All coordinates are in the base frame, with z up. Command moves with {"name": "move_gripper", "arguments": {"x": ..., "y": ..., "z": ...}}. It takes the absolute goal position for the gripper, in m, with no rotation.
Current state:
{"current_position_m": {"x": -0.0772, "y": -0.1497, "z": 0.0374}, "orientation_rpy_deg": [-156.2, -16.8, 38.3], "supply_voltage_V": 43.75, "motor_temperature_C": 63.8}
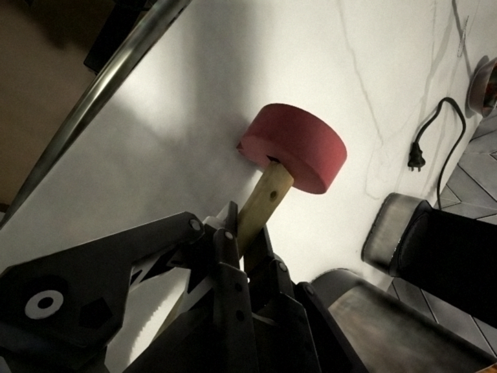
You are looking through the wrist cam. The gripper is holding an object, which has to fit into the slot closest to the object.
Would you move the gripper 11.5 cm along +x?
{"name": "move_gripper", "arguments": {"x": 0.0378, "y": -0.1497, "z": 0.0374}}
